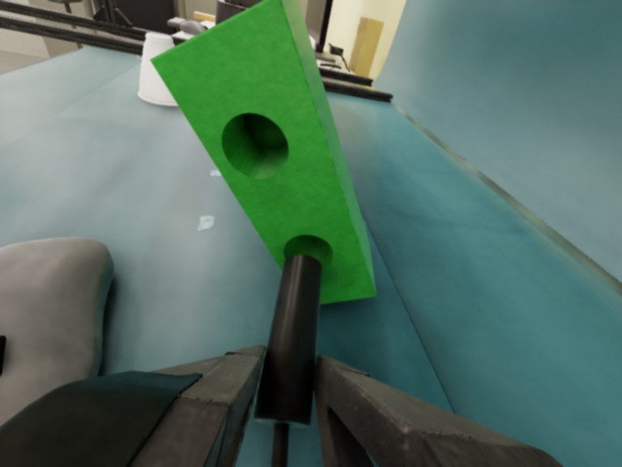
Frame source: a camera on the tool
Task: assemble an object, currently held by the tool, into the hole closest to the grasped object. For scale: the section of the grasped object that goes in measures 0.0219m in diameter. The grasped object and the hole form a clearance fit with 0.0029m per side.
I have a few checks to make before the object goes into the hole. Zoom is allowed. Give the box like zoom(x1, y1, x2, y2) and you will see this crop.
zoom(190, 200, 450, 460)
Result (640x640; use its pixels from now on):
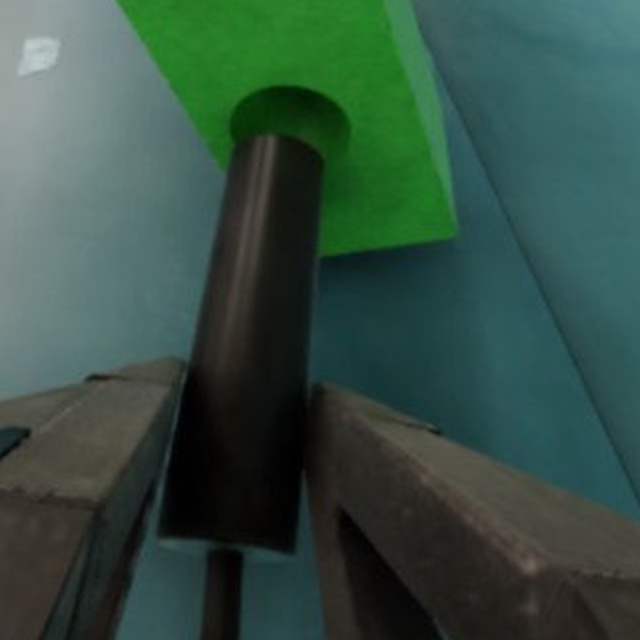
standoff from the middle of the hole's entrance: 4 mm

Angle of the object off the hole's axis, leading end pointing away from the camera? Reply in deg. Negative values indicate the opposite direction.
-7.7

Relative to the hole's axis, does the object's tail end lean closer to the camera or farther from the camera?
farther

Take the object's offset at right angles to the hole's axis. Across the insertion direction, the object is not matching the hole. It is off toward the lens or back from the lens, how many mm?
Back from the lens, 6 mm.

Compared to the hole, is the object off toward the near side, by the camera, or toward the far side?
Toward the far side, 6 mm.
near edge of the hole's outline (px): [296, 86]
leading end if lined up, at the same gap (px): [288, 143]
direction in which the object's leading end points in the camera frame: [0.09, -0.74, 0.67]
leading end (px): [277, 161]
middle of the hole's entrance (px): [290, 132]
